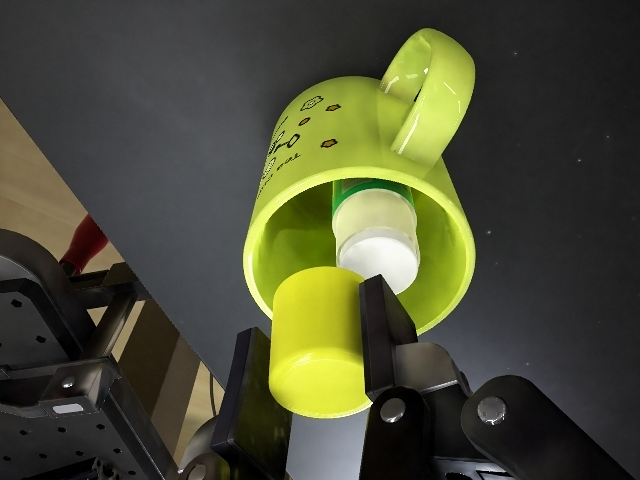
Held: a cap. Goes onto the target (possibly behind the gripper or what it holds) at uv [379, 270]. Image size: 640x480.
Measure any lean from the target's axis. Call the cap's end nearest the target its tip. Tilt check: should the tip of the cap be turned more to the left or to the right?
right
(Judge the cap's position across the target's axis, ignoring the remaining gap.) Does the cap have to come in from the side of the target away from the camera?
Yes
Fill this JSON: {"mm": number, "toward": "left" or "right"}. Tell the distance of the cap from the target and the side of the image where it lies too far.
{"mm": 16.8, "toward": "left"}
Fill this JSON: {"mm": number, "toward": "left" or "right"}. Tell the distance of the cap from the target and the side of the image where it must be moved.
{"mm": 16.8, "toward": "right"}
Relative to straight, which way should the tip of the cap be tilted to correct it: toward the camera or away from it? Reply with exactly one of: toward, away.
away
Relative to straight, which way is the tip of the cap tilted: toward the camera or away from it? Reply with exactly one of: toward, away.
toward
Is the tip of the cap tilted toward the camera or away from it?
toward
